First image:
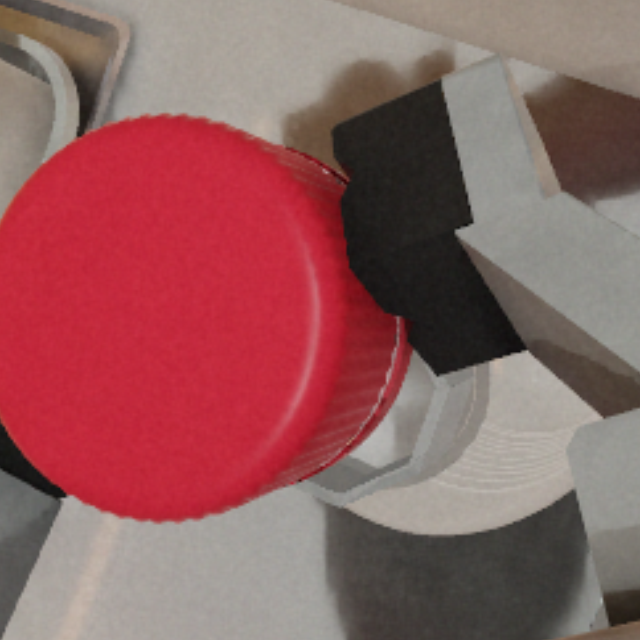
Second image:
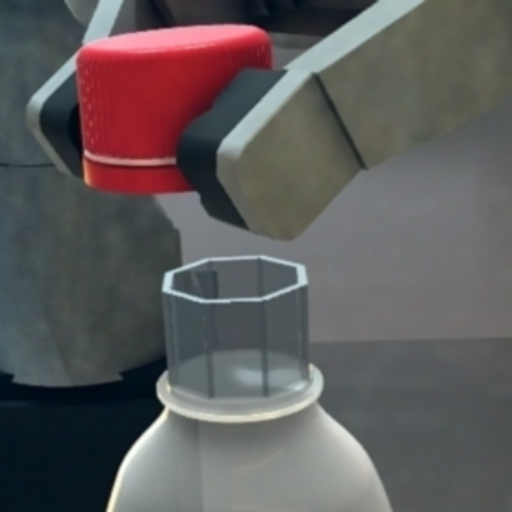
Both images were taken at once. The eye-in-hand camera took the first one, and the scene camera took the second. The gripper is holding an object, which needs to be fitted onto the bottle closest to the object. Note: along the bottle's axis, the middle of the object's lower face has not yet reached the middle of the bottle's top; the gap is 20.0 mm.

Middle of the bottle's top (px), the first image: (334, 390)
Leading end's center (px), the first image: (251, 315)
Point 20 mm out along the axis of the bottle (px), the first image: (268, 408)
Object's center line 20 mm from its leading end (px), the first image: (149, 316)
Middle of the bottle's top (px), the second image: (234, 278)
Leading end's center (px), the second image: (181, 172)
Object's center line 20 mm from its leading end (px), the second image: (172, 46)
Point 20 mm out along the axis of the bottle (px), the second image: (228, 163)
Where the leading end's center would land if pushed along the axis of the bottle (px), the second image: (188, 288)
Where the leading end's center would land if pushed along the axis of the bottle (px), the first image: (319, 313)
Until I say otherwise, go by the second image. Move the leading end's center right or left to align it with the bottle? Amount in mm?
Right, 8 mm
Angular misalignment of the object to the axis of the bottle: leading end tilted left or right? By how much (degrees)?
Right, 1°
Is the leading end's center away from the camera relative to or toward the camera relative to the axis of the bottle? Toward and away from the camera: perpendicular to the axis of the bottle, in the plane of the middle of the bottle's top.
Toward
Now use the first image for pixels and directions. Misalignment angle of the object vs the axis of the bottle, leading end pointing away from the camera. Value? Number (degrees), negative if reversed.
1
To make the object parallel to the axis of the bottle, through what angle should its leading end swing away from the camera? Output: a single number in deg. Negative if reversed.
-1
